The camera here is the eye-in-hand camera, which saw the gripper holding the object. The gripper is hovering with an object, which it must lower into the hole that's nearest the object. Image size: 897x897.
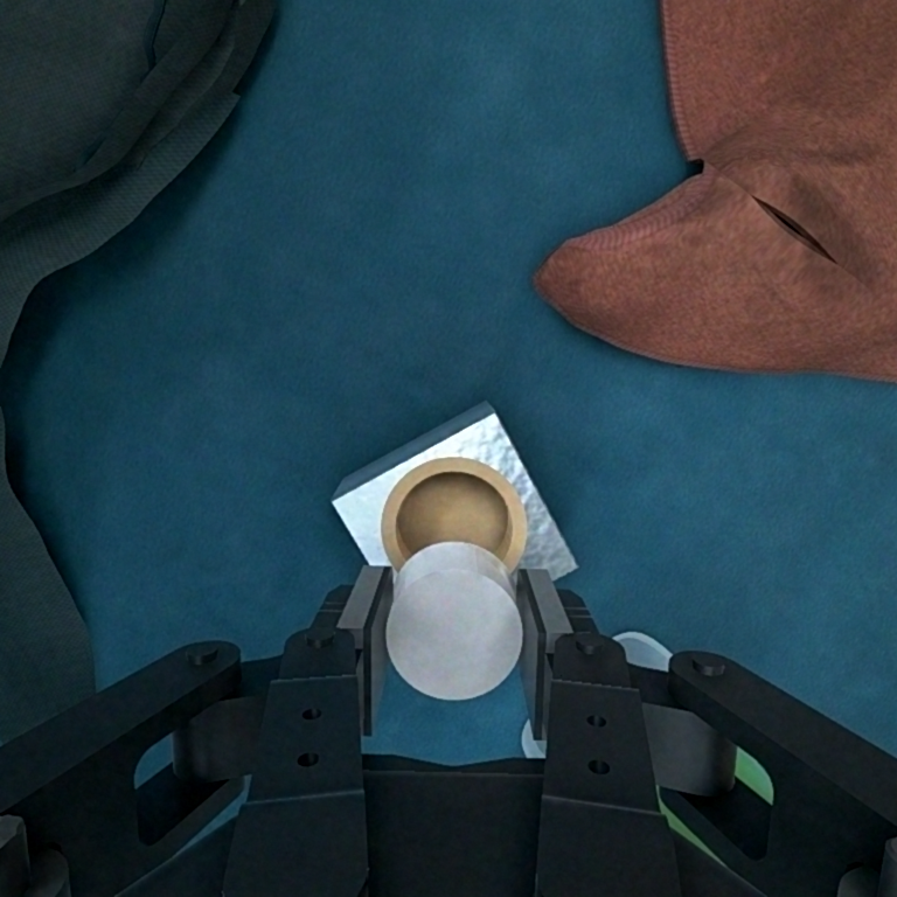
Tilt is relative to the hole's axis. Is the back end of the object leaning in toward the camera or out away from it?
toward
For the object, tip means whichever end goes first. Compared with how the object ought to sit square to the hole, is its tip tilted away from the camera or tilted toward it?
Away from the camera
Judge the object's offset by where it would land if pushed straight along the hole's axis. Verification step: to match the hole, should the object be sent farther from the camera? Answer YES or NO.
NO
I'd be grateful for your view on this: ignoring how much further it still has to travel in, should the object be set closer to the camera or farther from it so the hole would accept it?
closer
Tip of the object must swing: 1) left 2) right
1
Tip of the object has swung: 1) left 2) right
2
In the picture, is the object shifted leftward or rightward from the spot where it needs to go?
It's shifted leftward.
